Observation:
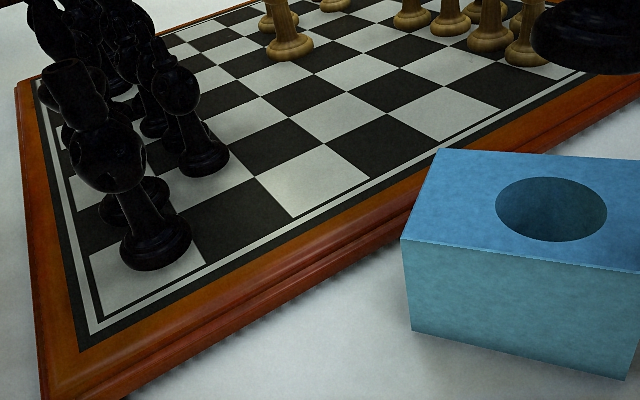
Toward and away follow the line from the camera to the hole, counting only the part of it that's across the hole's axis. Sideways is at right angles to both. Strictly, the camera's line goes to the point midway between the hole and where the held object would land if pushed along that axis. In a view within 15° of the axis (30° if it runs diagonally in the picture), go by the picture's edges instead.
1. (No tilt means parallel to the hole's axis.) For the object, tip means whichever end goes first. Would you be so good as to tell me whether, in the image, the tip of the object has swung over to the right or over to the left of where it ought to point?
It has swung 11° over to the left.
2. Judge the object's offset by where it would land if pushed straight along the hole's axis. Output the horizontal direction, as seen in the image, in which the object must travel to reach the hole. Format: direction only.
left
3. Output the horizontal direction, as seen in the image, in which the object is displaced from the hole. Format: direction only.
right
